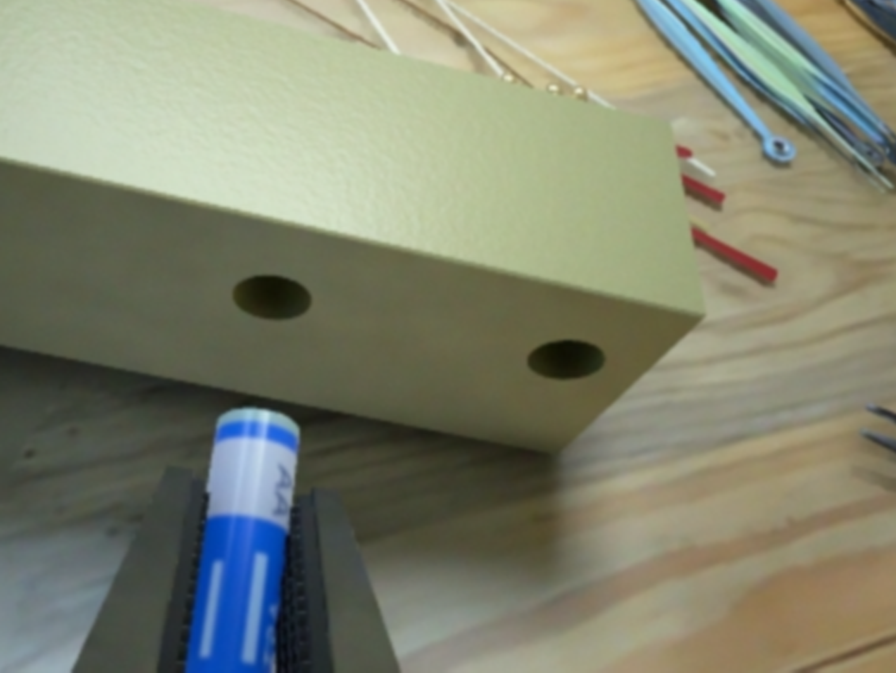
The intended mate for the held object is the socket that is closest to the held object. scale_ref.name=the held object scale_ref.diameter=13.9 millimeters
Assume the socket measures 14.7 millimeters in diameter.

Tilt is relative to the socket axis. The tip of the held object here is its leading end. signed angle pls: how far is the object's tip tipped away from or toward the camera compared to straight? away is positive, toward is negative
-4°

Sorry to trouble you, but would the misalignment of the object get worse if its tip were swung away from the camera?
No

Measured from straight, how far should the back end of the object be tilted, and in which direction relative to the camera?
4°, toward the camera
